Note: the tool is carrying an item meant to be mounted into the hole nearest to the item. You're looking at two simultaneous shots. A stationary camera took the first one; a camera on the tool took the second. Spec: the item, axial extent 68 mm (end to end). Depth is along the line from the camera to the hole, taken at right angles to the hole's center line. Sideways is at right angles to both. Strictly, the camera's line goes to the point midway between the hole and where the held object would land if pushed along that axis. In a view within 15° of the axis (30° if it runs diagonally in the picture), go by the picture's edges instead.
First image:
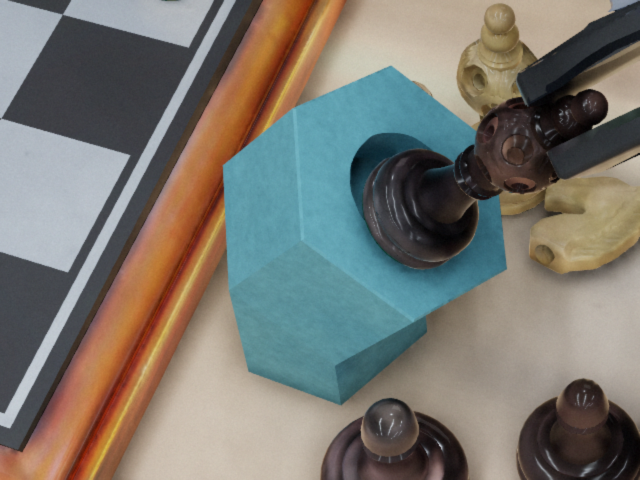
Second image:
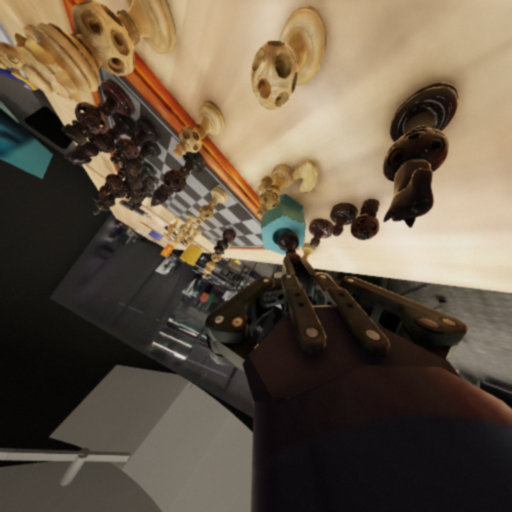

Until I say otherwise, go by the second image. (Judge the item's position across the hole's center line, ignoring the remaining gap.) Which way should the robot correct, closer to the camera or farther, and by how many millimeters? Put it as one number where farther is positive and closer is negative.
-4 mm
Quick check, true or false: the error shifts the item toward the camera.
False
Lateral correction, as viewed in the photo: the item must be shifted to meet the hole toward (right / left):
Left
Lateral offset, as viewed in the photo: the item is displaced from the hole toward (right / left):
Right
